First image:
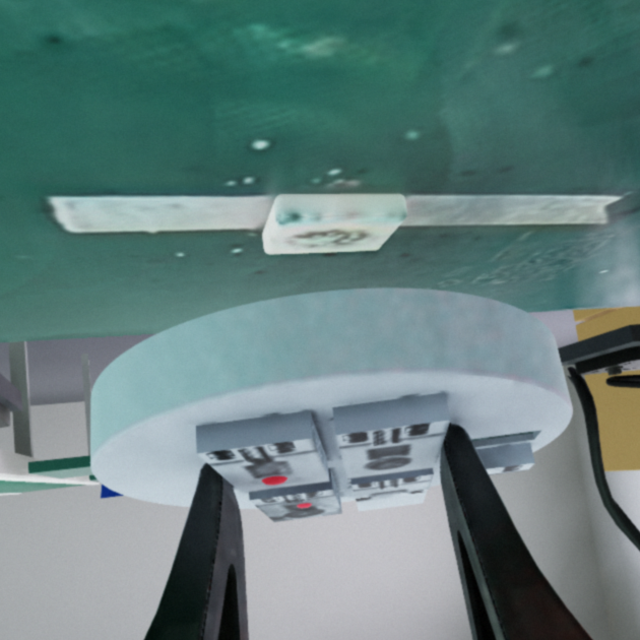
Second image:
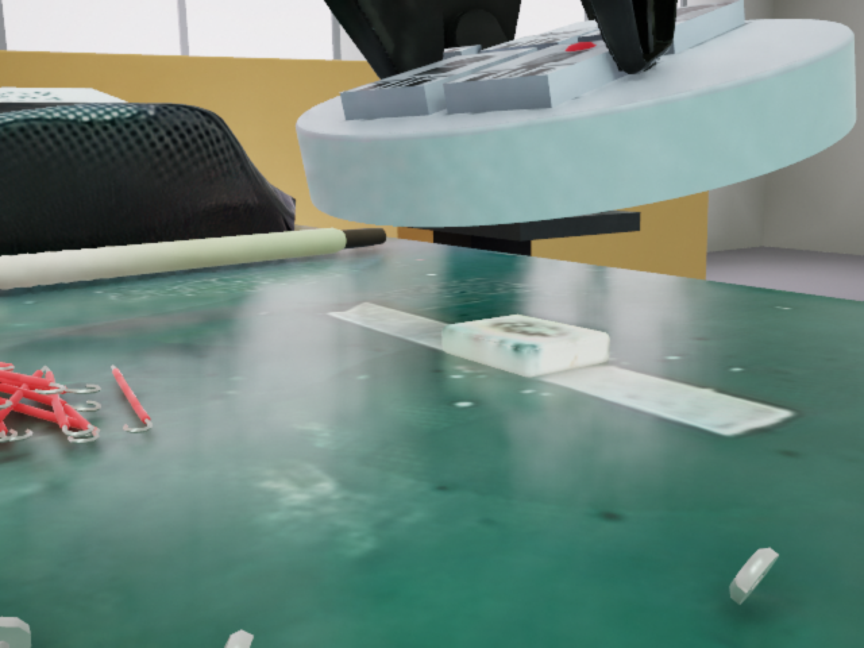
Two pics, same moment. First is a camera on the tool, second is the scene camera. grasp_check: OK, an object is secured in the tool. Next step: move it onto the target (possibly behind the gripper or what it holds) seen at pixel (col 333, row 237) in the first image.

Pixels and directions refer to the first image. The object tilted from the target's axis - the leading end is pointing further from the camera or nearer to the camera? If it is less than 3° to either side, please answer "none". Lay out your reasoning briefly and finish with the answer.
If it were straight, the object would be seen about 84° from end-on
It's seen about 71° from end-on
Its rear end leans 84 - 71 = 13° nearer to the camera, so its leading end points further from the camera
Answer: further

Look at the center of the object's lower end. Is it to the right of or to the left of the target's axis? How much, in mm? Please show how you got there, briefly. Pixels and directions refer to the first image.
Leading end at [332, 401], target at [333, 237]
Gap along the axis ≈ 37.5 mm
Pushed straight on, it lands at [313, 251]
Its miss has a component of 21.8 px to the left
Scale that way ≈ 4.15 px/mm
Offset = 21.8 / 4.15 = 5.3 mm
Answer: left, 5.3 mm

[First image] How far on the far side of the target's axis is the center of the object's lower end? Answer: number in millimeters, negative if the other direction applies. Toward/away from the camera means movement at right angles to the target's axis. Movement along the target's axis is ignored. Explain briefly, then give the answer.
The first image: leading end at [332, 401], target at [333, 237]
The second image: leading end at [564, 144], target at [523, 328]
Let g be the gap along the axis, d the offset away from the first image's camera, and s the offset to the right in the first image
s ≈ -5.3 mm
In the first image it looks 37.8 mm out along the axis: 0.94 g + 0.34 d + 0.01 s = 37.8
In the second image it looks 8.6 mm across the axis (right is positive): 0.56 d - 0.83 s = 8.6
Solving: g = 37.6 mm, d = 7.5 mm
Answer: 7.5

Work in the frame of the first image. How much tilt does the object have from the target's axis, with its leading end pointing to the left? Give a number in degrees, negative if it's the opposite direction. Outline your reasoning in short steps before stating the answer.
Leading end at [332, 401]
20 mm back along its center line: [342, 483]
If it were straight, that would be at [342, 485]
The difference has a component of 0.0 px to the right
At about 4.32 px/mm, that's 0.0 / 4.32 = 0.0 mm
Its rear end leans asin(0.0 / 20) = 0° that way
Answer: 0
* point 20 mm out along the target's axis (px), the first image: [344, 320]
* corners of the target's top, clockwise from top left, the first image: [278, 219], [412, 217], [378, 252], [261, 256]
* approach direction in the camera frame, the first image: [-0.12, -0.98, 0.13]
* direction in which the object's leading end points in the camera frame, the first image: [-0.11, -0.93, 0.36]
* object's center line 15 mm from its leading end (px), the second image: [555, 69]
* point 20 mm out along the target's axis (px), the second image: [522, 232]
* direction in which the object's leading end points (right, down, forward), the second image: [0.17, 0.92, 0.36]
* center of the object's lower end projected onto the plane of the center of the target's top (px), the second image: [564, 325]
